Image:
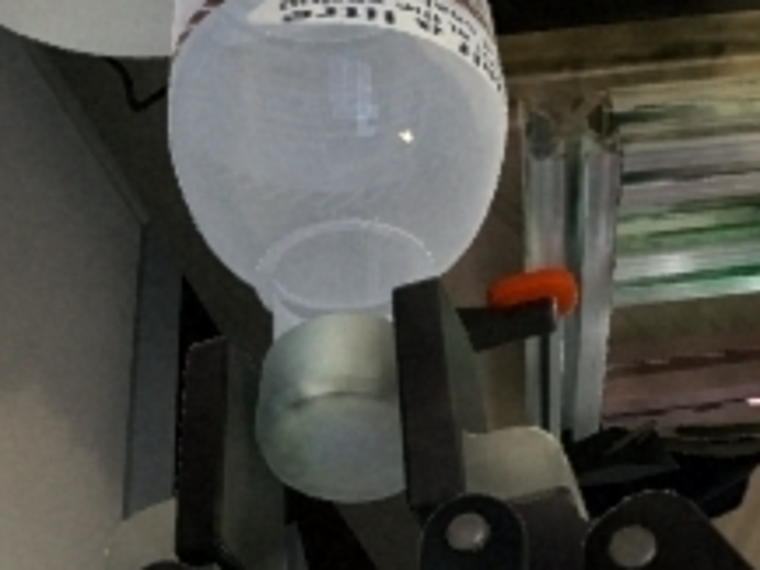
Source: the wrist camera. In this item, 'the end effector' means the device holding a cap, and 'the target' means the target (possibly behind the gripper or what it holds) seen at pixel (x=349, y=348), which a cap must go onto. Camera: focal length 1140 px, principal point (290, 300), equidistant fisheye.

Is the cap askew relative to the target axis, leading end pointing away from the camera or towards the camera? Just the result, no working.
away
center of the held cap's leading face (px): (351, 379)
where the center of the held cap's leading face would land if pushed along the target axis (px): (348, 328)
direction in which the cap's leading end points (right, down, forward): [0.06, -0.67, 0.74]
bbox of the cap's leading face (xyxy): [262, 312, 441, 438]
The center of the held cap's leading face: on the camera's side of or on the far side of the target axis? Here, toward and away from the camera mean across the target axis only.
camera's side
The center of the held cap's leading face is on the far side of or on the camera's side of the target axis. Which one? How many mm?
camera's side, 5.7 mm
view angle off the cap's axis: 46°
